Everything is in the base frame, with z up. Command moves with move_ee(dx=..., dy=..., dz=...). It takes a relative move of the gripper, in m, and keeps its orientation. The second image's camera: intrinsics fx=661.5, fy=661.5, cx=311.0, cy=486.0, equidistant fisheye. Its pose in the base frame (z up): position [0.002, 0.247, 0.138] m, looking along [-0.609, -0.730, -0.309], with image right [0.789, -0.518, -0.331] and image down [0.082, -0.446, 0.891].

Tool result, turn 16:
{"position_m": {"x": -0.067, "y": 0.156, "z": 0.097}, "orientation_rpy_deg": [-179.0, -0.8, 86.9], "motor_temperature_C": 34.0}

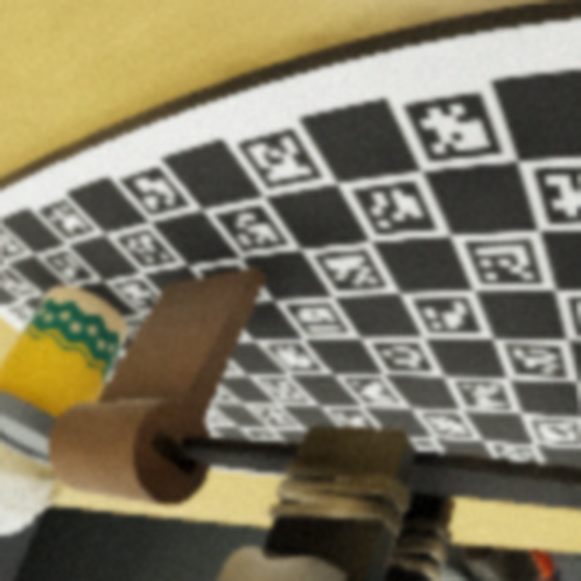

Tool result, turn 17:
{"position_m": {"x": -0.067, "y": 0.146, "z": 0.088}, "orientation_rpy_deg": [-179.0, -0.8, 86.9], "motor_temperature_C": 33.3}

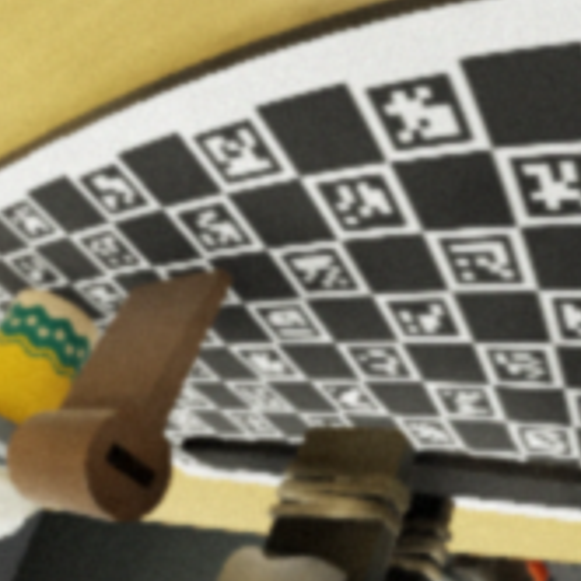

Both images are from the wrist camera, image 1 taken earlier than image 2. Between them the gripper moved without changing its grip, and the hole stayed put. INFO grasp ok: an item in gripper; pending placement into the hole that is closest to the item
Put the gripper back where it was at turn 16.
move_ee(dx=0.000, dy=0.010, dz=0.009)
